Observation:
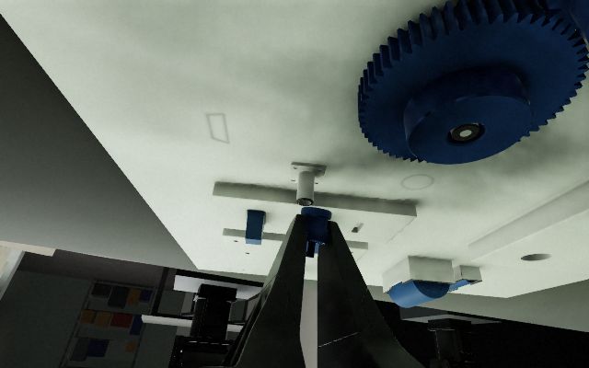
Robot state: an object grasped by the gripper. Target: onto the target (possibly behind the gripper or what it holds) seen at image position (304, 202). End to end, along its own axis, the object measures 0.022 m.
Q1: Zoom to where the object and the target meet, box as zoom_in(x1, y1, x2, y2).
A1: zoom_in(280, 170, 380, 270)
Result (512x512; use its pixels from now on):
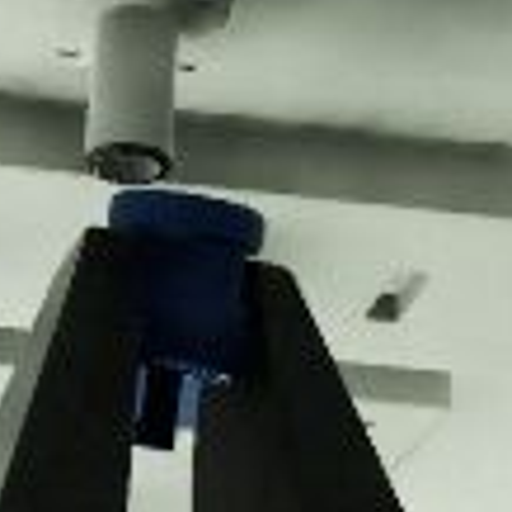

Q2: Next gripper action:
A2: Tilt the object's tail end 6° to the right and 15° toward the viewer, pivoting on its leading end. Move the object 5.9 mm to the left. Then guide it straight on.
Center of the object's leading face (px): (188, 205)
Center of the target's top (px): (127, 168)
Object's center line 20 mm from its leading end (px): (156, 423)
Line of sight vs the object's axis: 80°
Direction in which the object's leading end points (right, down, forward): [0.16, -0.96, 0.24]
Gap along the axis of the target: 3.5 mm
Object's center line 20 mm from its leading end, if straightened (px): (180, 415)
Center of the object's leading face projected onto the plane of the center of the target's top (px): (190, 171)
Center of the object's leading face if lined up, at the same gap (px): (125, 202)
